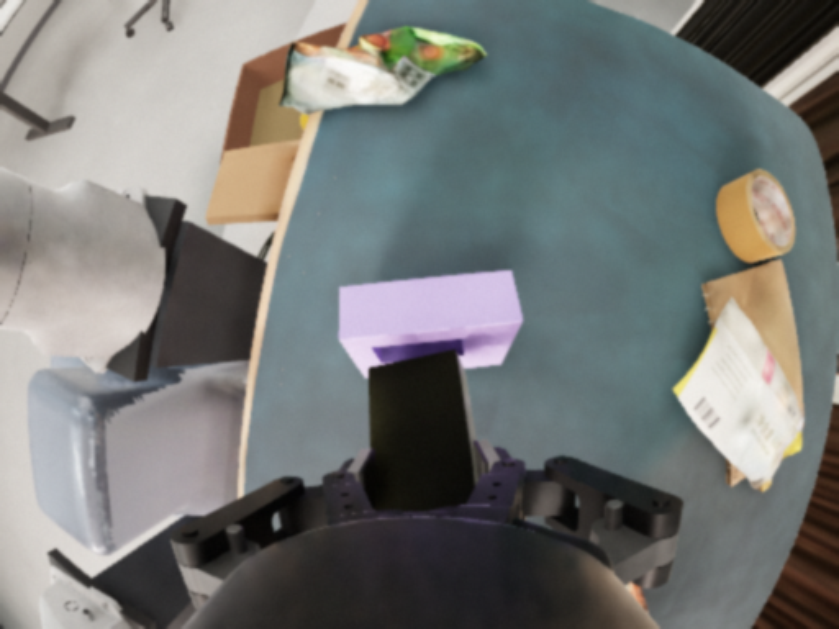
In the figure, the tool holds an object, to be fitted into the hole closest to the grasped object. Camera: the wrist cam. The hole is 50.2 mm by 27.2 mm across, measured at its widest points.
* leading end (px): (418, 368)
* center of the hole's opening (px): (420, 351)
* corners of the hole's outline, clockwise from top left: (371, 347), (467, 338), (463, 355), (379, 363)
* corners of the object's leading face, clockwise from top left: (368, 367), (455, 348), (465, 369), (385, 385)
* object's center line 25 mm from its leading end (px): (421, 411)
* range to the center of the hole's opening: 20.2 cm
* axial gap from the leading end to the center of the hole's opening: 9.9 mm
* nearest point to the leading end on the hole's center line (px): (422, 368)
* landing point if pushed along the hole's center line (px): (416, 351)
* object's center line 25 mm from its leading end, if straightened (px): (422, 414)

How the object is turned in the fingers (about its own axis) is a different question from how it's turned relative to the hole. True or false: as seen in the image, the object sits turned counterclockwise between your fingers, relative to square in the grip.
True

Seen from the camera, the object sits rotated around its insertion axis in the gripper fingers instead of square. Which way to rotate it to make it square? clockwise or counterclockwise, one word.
clockwise

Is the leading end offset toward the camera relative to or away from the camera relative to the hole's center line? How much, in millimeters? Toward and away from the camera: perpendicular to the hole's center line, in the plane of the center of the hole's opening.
Hard to tell from this view: probably between 9.0 mm toward and 3.0 mm away. I'd look again from closer, or from another side.

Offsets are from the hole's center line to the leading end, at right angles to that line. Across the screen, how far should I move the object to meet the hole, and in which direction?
2.1 mm to the right

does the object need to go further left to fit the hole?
no

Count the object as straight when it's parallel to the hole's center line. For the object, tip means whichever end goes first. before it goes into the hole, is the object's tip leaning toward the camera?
no

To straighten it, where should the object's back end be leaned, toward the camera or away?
It should be leaned away from the camera.

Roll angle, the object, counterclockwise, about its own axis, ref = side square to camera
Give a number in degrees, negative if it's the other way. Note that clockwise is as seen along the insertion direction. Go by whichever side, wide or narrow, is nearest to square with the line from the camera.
+16

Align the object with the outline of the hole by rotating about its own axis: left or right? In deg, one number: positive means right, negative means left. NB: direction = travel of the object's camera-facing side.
+14

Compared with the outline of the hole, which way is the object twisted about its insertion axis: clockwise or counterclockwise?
It's twisted counterclockwise.
